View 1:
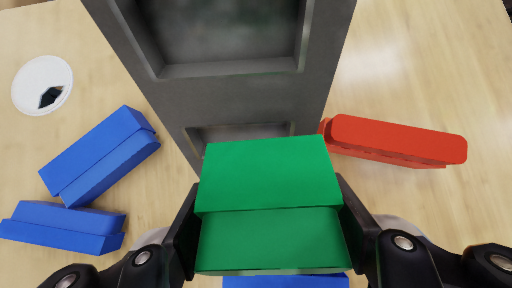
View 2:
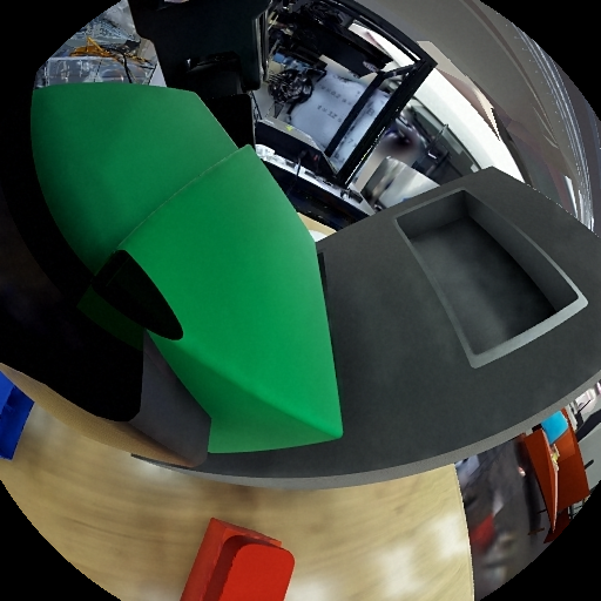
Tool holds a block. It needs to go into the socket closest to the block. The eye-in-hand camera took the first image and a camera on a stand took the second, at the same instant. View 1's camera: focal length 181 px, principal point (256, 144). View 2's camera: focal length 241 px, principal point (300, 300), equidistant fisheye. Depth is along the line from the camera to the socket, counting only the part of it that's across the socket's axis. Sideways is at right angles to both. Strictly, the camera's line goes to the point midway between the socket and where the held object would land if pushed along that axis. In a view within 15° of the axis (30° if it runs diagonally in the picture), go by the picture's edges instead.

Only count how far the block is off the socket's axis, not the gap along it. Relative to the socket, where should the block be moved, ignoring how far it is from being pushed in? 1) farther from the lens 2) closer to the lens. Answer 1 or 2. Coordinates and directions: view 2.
1
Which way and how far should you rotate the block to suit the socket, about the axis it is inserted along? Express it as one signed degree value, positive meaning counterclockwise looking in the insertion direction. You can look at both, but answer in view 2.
-3°
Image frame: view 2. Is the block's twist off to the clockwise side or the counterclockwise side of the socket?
counterclockwise
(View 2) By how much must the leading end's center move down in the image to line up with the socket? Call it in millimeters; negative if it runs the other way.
-3.3
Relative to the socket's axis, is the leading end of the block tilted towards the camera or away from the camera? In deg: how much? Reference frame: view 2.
Away, 1°
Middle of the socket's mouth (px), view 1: (240, 142)
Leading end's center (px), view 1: (265, 155)
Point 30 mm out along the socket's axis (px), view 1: (238, 181)
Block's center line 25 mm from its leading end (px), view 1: (267, 194)
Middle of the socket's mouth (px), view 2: (285, 324)
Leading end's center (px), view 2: (270, 325)
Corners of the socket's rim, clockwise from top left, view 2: (258, 283), (323, 251), (338, 402), (234, 420)
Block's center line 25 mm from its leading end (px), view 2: (202, 256)
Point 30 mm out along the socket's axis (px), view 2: (229, 266)
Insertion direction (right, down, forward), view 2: [0.52, 0.62, 0.59]
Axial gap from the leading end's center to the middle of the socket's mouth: 17.1 mm
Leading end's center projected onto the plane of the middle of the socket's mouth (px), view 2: (304, 356)
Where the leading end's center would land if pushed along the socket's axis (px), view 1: (263, 133)
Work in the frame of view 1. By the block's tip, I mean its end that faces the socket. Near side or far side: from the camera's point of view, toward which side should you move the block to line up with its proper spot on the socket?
Far side
